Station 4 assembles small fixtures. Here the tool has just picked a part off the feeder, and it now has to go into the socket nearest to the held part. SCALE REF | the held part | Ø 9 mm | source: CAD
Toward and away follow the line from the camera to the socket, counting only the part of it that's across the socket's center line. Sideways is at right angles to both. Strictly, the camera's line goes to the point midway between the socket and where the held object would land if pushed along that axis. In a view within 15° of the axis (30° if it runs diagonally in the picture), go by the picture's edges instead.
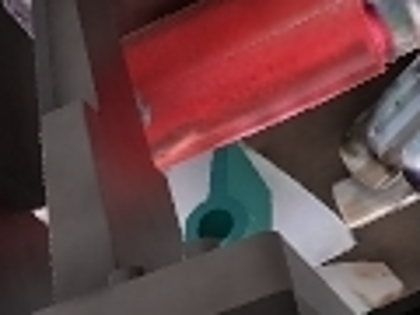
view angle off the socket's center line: 35°
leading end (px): [133, 120]
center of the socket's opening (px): [215, 225]
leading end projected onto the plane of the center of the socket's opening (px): [215, 218]
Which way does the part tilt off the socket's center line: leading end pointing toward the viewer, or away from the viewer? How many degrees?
Can't tell exactly from this view: somewhere between 24° toward and 18° away. I'd look again from closer, or from another side.
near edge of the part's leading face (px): [142, 132]
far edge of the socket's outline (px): [204, 213]
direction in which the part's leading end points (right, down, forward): [0.50, 0.64, 0.58]
